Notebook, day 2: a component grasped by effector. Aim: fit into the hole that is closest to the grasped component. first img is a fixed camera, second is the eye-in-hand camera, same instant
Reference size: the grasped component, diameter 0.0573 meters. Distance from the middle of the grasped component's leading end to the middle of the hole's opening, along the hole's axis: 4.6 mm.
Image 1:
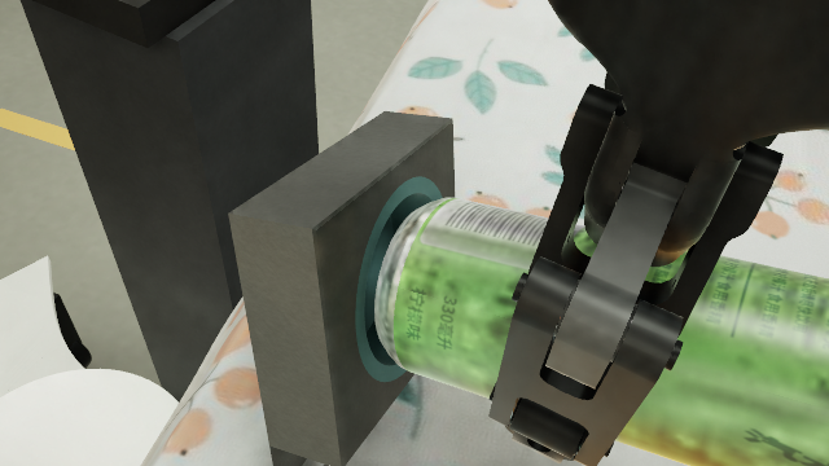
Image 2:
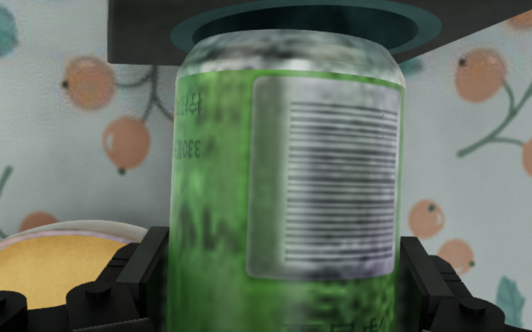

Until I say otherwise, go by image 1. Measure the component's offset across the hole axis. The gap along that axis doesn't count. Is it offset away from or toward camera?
Toward
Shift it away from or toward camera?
Away
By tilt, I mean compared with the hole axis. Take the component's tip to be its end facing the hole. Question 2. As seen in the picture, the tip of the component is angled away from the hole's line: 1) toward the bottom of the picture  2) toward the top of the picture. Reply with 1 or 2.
2
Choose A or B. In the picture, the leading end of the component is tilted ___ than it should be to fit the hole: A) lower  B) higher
B
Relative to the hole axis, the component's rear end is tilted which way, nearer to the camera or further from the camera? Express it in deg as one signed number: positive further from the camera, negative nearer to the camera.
-1
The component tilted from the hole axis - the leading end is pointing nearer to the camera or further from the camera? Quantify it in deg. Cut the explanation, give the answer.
1° further
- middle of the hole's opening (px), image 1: (407, 279)
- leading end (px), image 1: (412, 278)
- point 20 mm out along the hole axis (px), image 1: (462, 290)
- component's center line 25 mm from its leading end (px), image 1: (483, 298)
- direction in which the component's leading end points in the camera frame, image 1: [-0.87, -0.21, 0.43]
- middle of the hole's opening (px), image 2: (303, 39)
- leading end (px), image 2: (291, 52)
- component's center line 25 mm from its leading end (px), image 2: (287, 150)
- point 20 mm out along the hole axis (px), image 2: (305, 115)
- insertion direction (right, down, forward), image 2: [-0.02, -1.00, 0.03]
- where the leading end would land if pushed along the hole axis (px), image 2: (291, 34)
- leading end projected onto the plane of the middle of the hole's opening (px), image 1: (400, 276)
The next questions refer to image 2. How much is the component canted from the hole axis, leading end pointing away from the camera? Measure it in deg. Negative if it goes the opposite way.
-1
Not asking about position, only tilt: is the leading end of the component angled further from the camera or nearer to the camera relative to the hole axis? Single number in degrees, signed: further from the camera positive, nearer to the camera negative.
-1
